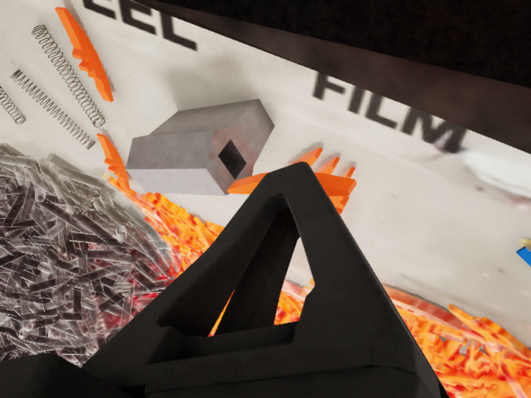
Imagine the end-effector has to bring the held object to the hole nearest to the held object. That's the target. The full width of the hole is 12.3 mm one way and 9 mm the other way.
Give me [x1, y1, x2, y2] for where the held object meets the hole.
[130, 140, 290, 300]
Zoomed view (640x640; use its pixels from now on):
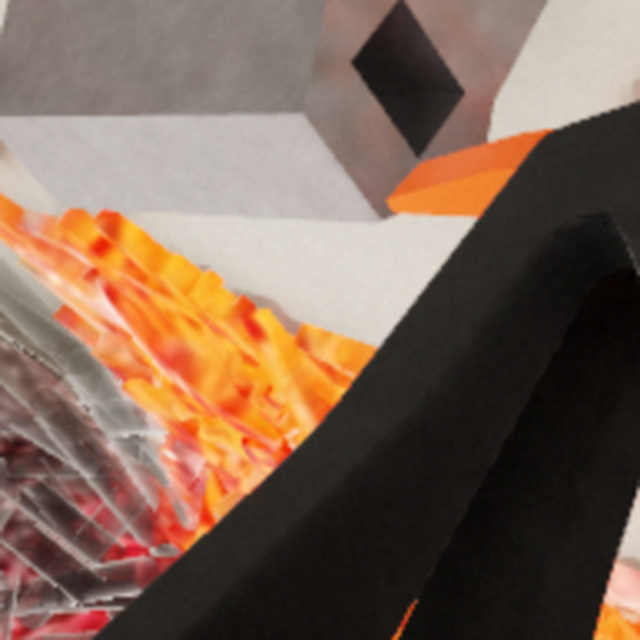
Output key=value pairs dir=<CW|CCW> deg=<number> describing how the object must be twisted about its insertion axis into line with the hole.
dir=CCW deg=8
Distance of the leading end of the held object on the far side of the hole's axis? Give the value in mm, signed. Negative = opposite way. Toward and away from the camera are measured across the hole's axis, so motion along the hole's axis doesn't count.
-6.2
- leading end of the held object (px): [406, 186]
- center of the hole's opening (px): [409, 78]
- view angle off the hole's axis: 45 degrees
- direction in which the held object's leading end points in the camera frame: [-0.76, -0.03, 0.65]
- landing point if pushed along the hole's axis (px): [361, 185]
